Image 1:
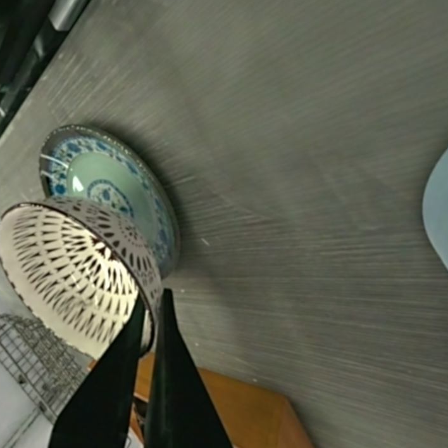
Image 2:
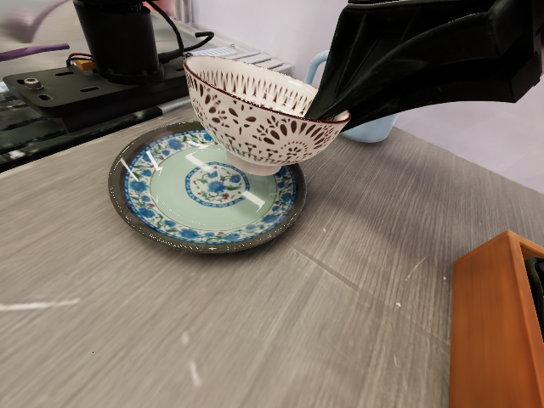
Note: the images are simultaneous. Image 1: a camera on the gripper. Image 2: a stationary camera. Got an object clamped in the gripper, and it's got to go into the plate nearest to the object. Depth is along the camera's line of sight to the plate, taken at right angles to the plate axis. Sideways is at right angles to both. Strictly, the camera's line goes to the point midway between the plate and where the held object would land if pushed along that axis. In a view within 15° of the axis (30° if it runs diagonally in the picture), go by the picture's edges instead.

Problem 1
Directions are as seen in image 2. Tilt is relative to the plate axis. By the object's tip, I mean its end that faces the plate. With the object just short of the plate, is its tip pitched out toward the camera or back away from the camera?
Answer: Out toward the camera
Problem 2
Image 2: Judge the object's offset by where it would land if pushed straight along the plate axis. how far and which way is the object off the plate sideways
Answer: 28.9 mm right
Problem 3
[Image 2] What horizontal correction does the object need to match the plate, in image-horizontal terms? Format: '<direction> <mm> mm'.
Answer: left 28.9 mm
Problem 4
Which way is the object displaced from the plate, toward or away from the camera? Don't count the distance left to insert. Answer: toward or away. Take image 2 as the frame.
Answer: away
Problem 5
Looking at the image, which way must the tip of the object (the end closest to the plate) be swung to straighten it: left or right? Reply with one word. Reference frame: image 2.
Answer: right
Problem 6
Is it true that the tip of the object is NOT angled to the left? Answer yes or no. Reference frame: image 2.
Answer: no
